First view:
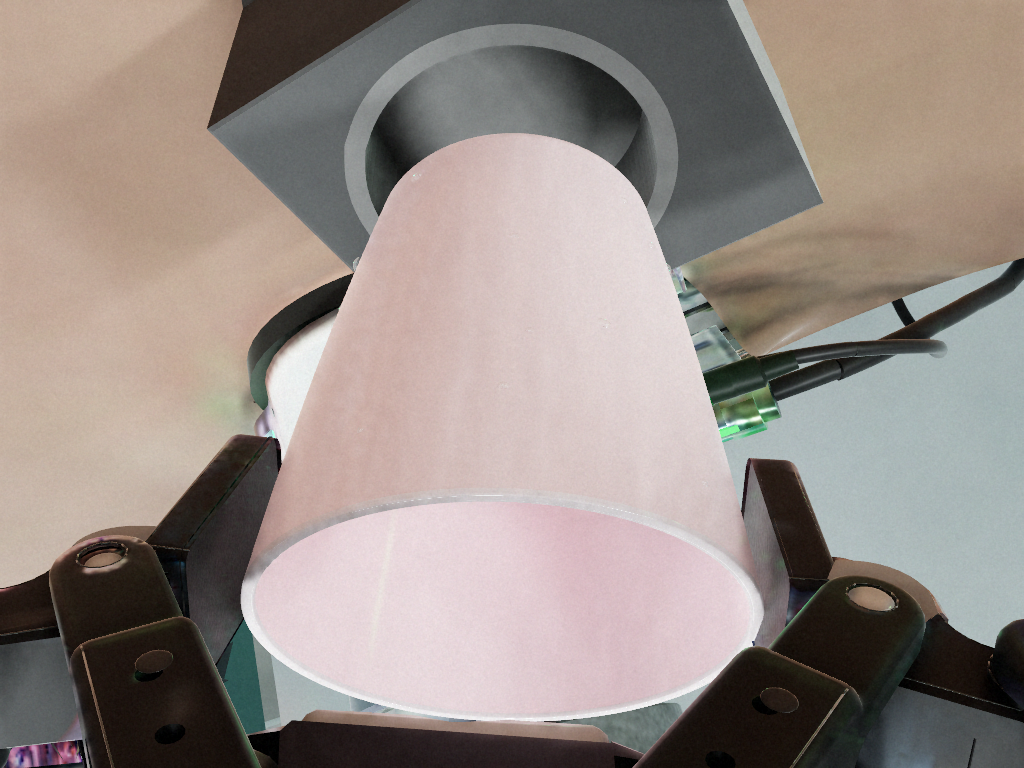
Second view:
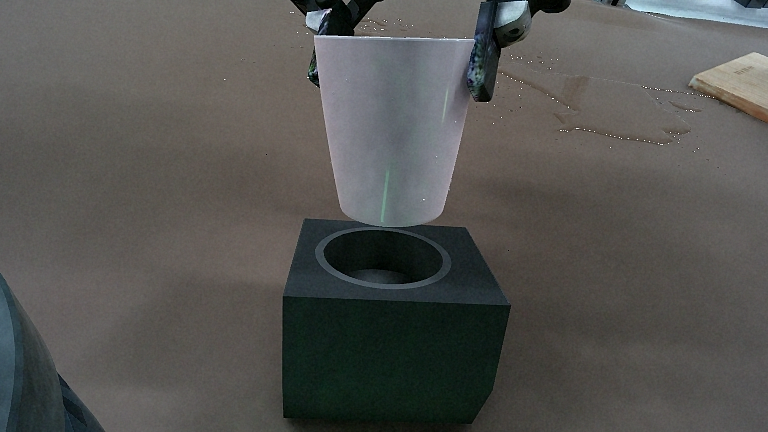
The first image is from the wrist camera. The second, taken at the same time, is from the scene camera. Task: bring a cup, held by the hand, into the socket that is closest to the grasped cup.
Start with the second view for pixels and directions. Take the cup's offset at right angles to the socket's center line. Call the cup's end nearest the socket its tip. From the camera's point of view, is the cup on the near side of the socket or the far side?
The far side.
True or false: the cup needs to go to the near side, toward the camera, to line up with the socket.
True
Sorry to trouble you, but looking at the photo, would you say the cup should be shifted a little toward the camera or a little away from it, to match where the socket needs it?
toward
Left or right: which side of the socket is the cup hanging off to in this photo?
right
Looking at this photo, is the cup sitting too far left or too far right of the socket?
It's sitting too far right.
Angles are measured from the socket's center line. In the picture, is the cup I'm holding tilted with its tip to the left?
No
